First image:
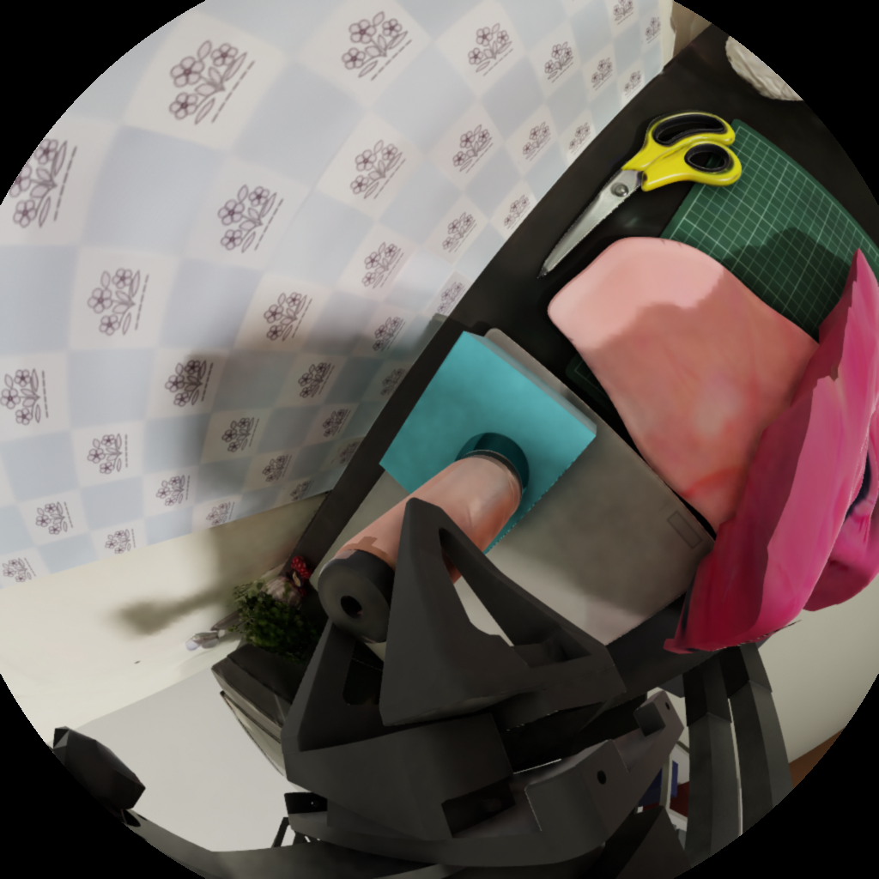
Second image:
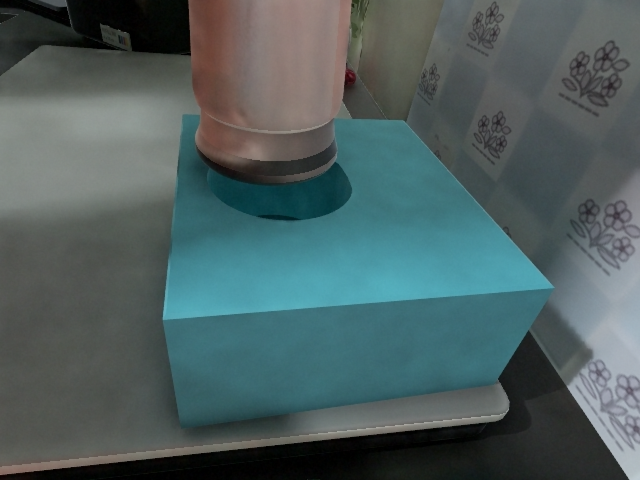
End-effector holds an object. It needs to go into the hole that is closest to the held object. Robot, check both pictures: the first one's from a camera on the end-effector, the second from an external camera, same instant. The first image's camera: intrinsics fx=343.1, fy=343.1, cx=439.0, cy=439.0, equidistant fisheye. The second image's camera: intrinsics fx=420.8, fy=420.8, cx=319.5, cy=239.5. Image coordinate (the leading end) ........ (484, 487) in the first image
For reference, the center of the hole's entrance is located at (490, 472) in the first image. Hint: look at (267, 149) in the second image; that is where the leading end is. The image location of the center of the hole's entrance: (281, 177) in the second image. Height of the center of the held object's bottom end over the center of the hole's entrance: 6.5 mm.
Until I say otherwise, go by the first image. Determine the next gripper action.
Shift the object 1 mm to the right and 8 mm toward the top of the picture. Then guide it straight in.
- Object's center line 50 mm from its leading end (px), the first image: (451, 519)
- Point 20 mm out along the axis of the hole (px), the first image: (478, 481)
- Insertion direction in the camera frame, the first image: [0.45, -0.17, 0.88]
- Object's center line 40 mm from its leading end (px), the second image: (271, 16)
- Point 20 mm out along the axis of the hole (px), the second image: (285, 119)
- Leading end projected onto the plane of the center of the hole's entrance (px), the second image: (266, 167)
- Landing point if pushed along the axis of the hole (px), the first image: (488, 484)
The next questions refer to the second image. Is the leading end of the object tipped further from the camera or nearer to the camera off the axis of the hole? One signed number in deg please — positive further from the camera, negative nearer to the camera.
1
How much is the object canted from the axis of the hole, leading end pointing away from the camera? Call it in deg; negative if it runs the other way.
1
